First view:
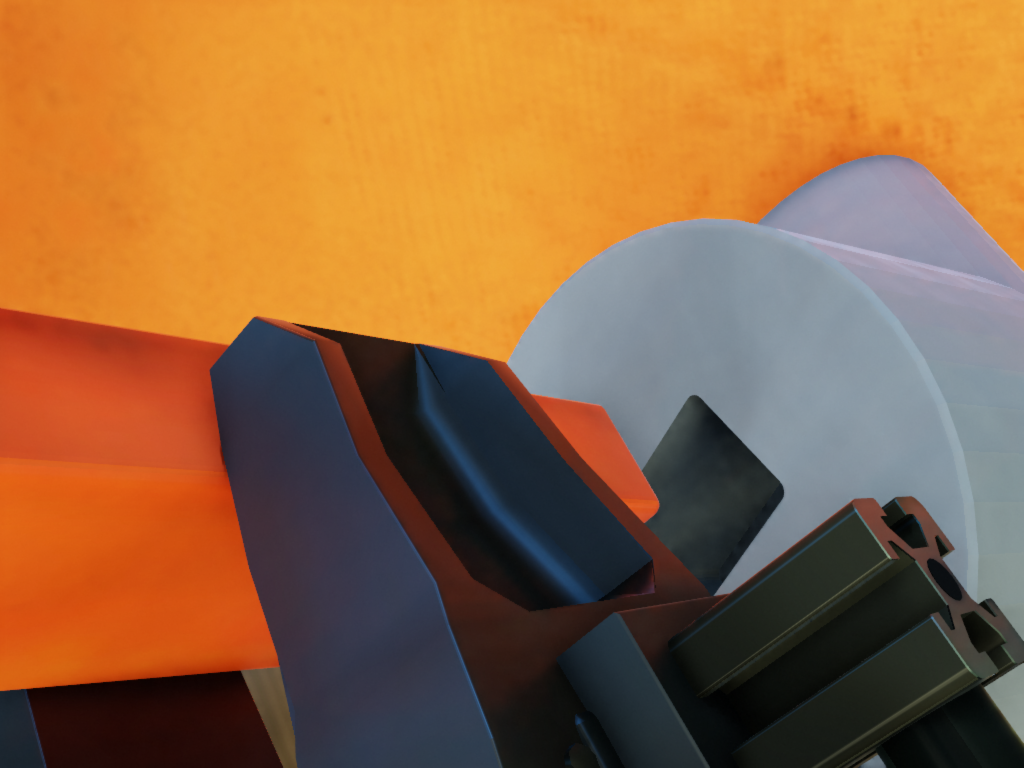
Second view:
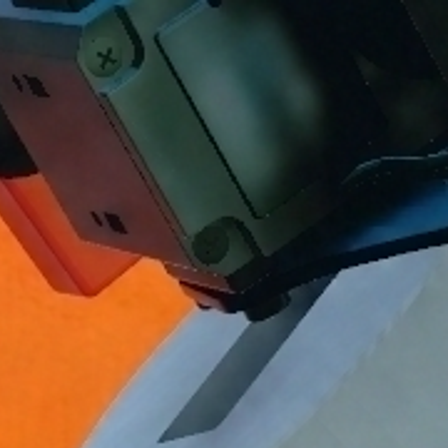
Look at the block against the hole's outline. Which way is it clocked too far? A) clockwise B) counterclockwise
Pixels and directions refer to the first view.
A
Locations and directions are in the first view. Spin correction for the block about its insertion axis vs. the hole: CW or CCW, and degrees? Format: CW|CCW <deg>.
CCW 13
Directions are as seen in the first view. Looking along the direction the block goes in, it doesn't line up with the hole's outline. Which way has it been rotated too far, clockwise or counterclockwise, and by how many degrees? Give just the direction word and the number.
clockwise 13
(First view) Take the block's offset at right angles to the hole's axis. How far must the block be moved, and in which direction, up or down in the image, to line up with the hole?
1.8 mm down
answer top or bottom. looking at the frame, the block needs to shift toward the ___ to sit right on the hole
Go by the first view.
bottom
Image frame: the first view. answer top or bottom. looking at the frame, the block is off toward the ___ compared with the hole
top
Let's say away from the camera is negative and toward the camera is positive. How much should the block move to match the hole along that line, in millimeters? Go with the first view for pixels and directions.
-0.7 mm
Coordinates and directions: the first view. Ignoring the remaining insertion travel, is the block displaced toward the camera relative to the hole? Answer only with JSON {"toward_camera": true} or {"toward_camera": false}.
{"toward_camera": true}
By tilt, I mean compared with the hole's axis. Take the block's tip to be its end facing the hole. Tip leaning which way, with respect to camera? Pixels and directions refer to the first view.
Away from the camera.
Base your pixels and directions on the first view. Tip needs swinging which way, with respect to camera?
Toward the camera.
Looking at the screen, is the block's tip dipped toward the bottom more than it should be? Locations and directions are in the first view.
Yes
